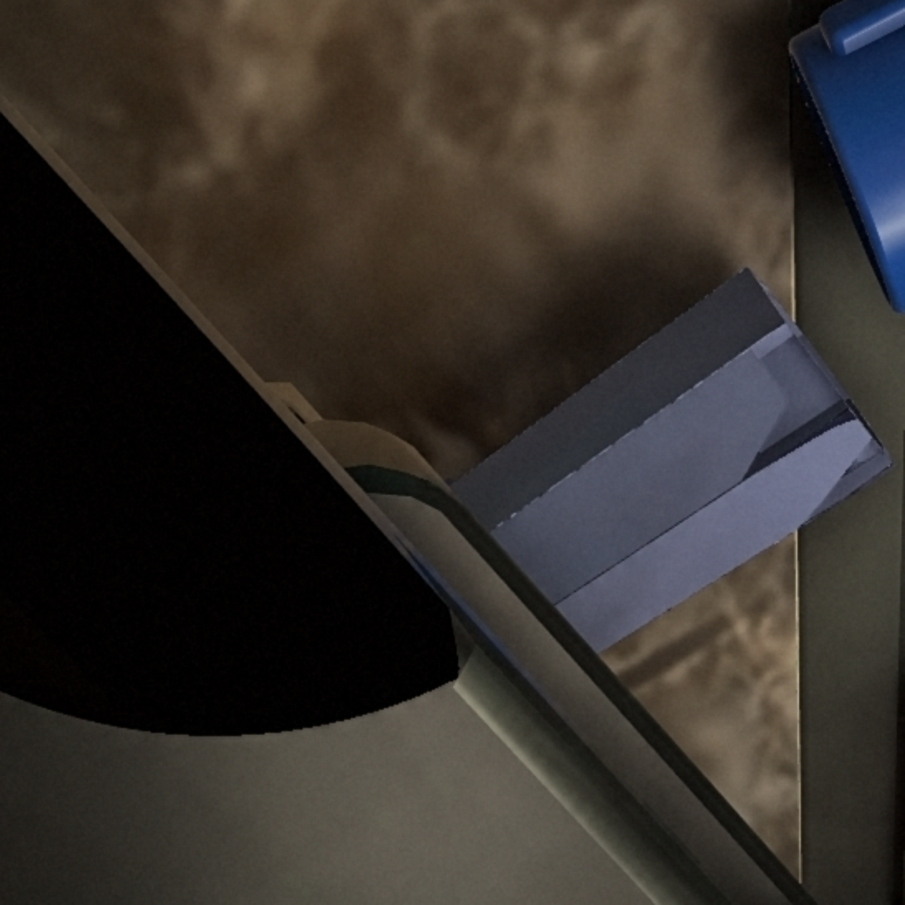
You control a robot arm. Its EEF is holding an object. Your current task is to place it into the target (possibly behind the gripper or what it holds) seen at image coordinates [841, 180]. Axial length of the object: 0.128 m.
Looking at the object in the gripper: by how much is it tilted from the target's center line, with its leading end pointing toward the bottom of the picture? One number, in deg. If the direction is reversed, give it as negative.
-13.1
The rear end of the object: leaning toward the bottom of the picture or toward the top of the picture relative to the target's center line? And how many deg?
13.1° down
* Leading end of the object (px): (822, 364)
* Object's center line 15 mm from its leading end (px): (646, 484)
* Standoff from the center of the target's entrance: 5.5 mm
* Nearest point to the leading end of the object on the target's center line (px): (763, 216)
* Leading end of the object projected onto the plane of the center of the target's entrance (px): (902, 331)
